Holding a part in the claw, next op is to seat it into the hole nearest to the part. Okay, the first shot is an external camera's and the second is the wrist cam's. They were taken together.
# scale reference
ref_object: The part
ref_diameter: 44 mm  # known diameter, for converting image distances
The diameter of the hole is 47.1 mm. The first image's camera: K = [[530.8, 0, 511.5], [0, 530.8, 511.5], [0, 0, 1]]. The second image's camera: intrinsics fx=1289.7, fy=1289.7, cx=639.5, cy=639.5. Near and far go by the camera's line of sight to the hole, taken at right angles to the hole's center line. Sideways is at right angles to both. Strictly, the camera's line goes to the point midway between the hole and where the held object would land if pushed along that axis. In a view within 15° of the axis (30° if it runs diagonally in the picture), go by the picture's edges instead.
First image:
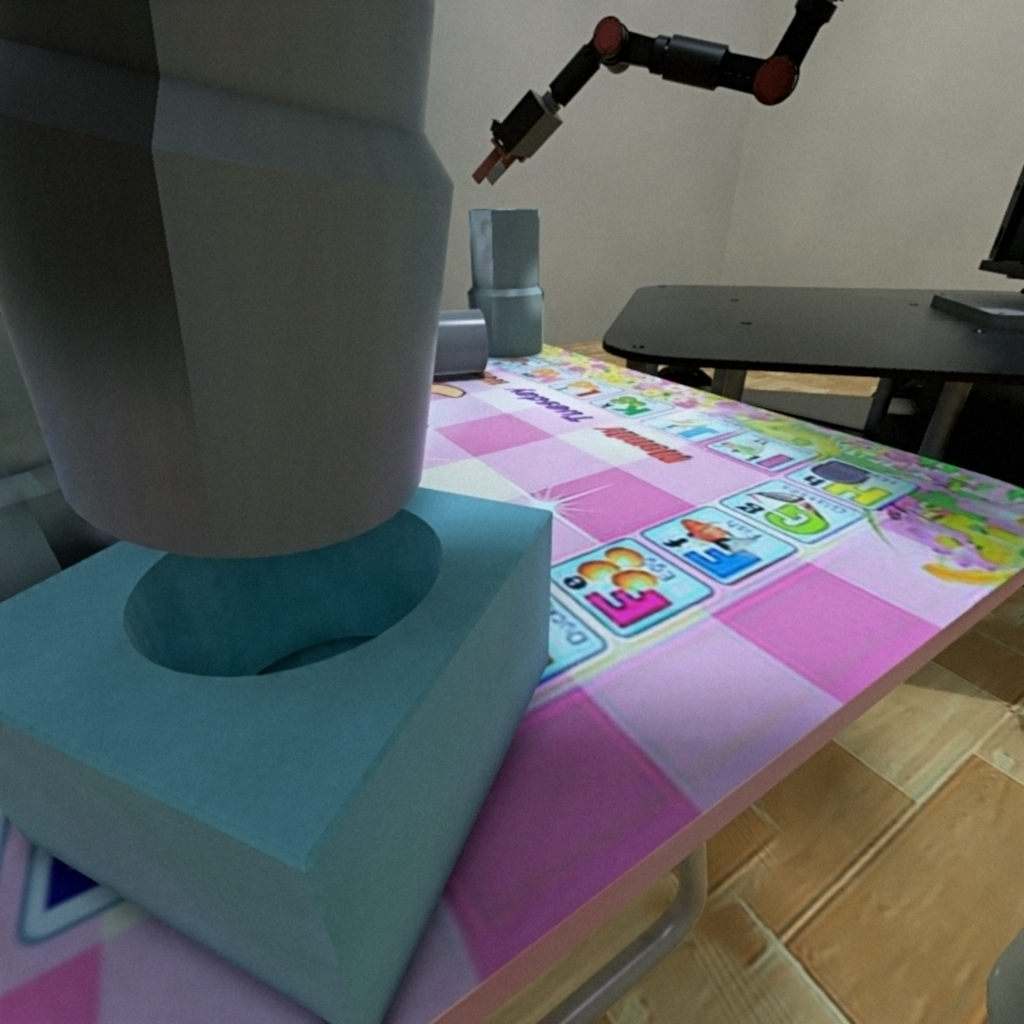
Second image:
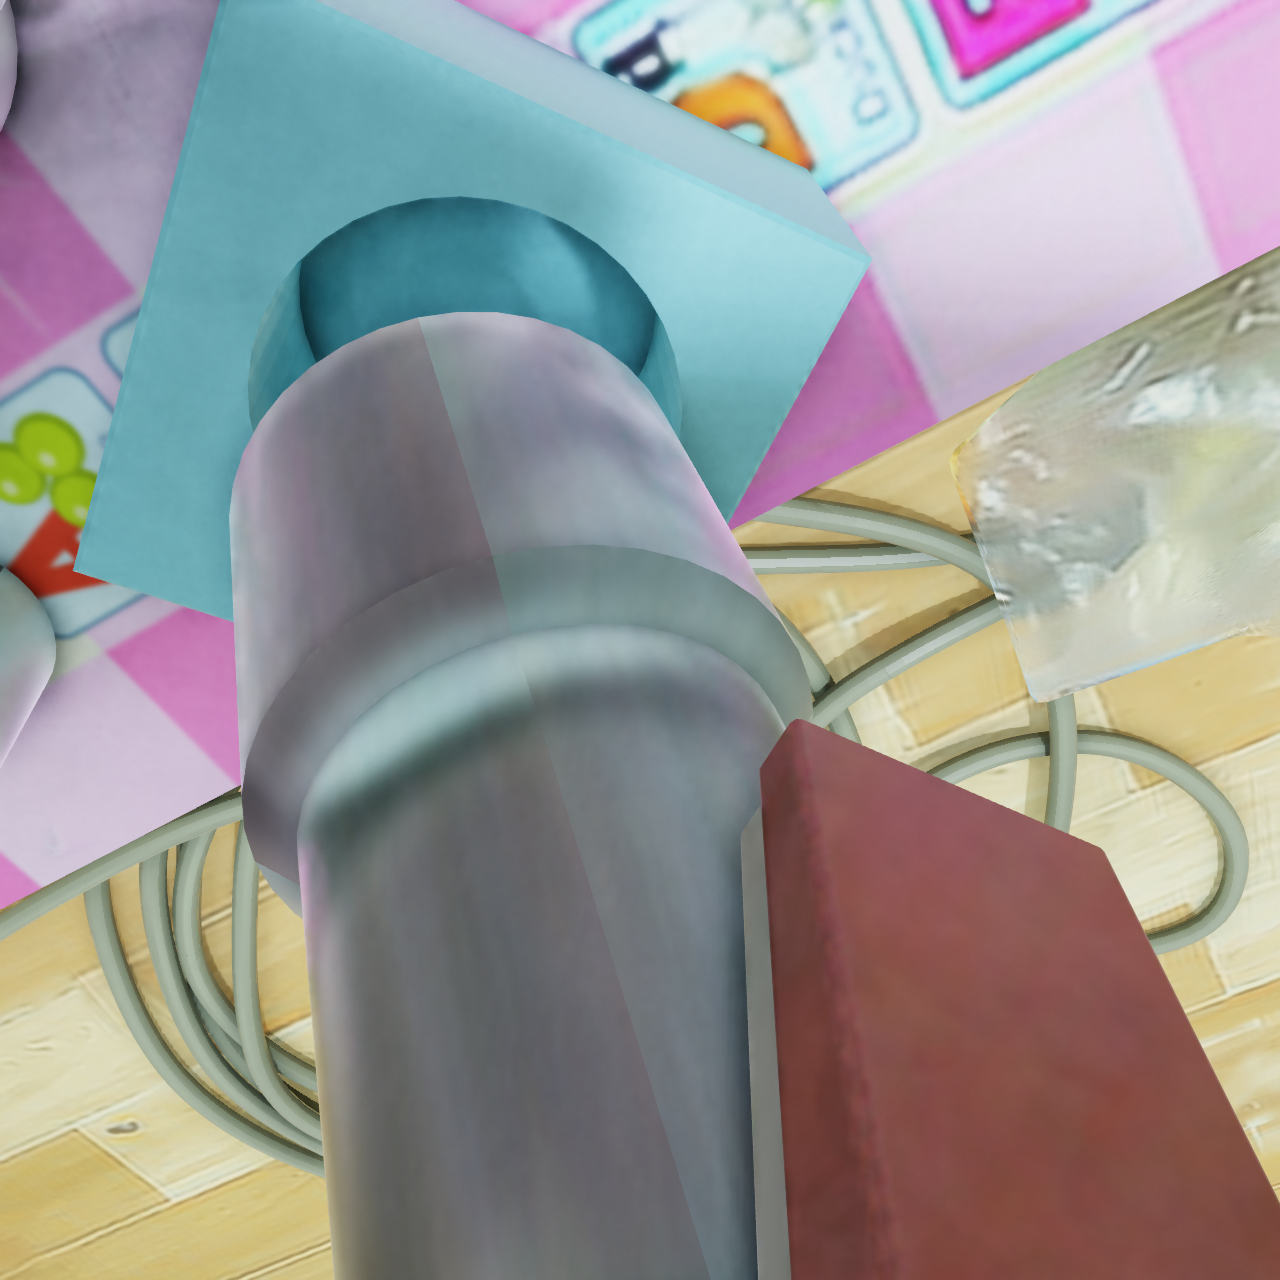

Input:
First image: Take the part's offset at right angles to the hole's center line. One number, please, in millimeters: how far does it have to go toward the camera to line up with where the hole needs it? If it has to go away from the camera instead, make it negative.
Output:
-2.4 mm
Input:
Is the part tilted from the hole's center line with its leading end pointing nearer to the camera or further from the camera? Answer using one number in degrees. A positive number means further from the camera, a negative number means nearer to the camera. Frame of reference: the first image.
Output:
10
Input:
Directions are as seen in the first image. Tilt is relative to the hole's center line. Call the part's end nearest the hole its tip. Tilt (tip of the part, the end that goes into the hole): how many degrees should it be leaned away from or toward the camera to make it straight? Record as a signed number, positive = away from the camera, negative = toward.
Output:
-10°
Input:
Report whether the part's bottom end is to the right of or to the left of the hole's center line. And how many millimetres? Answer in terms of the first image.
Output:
Left, 0.5 mm
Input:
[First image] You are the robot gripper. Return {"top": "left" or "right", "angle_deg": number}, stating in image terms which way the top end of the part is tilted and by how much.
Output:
{"top": "right", "angle_deg": 8}
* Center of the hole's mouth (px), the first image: [295, 566]
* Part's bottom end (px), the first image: [262, 453]
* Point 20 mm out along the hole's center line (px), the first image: [266, 451]
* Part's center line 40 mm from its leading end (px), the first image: [231, 94]
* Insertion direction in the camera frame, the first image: [0.01, 0.87, 0.49]
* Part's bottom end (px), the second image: [465, 523]
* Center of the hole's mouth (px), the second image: [468, 416]
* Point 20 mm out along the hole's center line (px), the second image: [459, 499]
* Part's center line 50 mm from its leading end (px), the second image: [582, 920]
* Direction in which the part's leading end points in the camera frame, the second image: [-0.26, -0.61, 0.74]
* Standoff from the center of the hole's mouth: 20.6 mm
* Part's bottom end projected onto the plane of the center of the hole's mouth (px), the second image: [474, 436]
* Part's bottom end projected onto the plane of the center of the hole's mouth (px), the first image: [294, 575]
